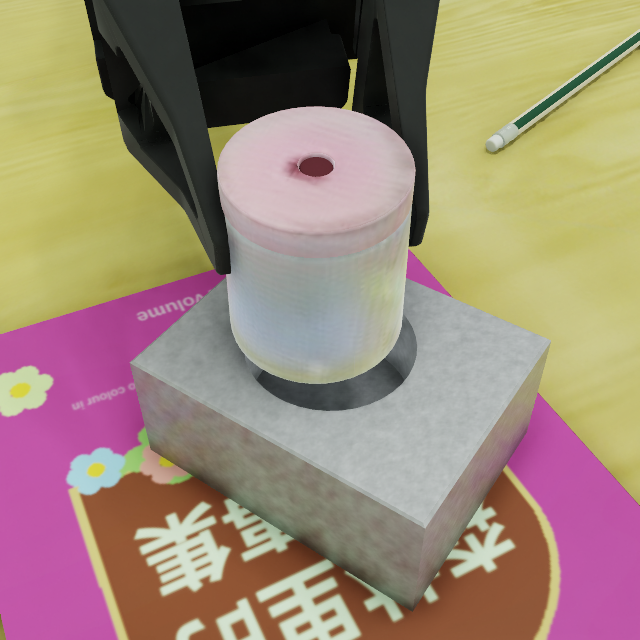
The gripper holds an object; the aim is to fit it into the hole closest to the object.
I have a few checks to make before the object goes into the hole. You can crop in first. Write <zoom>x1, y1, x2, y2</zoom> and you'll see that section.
<zoom>170, 100, 560, 490</zoom>
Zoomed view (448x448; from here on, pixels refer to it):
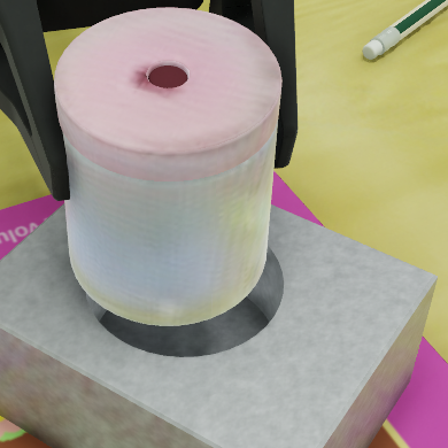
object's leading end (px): (168, 250)
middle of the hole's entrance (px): (184, 279)
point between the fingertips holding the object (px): (176, 170)
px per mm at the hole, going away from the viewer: 2.9
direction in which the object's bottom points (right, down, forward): [0.00, 0.65, 0.76]
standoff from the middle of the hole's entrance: 5.4 mm
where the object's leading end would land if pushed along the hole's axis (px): (168, 265)
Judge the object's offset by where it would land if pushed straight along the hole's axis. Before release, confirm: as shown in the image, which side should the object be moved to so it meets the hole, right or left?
Right
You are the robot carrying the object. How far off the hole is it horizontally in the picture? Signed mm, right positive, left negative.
-4.0 mm
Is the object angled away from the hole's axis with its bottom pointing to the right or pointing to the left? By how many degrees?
1° left
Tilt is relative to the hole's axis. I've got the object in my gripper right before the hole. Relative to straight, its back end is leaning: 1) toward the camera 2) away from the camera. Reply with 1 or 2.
1
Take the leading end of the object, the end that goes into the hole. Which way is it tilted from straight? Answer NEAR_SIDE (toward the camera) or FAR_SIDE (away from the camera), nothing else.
FAR_SIDE
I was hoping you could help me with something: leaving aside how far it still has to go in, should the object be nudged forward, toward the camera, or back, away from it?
forward
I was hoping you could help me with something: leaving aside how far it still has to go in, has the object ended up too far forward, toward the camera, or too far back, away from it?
back
